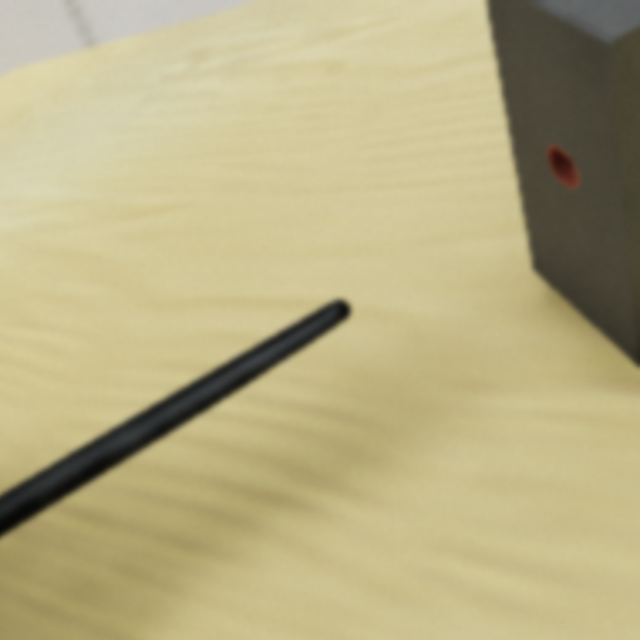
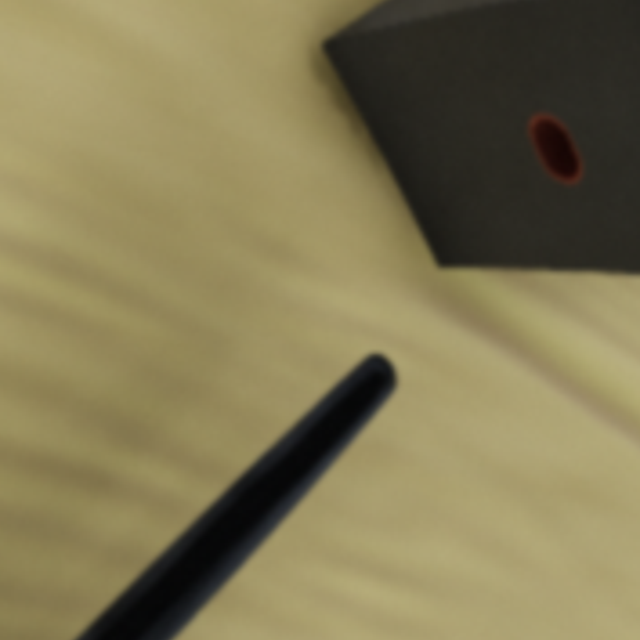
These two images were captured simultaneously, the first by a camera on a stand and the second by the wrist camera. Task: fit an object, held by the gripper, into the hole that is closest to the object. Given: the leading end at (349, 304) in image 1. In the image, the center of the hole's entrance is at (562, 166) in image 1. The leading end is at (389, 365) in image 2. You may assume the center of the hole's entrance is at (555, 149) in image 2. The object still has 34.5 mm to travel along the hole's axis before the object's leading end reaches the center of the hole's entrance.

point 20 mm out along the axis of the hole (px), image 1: (430, 236)
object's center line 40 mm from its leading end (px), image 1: (102, 452)
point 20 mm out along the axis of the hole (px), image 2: (459, 241)
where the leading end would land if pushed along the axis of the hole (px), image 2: (565, 185)
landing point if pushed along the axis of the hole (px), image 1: (579, 183)

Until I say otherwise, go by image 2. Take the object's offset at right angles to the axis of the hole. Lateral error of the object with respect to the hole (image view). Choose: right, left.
Right

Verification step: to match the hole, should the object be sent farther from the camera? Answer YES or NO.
NO

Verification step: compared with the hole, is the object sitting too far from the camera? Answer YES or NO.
YES

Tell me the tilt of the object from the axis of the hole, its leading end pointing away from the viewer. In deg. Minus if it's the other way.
-3

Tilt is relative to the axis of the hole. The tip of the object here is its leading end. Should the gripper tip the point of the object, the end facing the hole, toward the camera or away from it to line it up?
Away from it
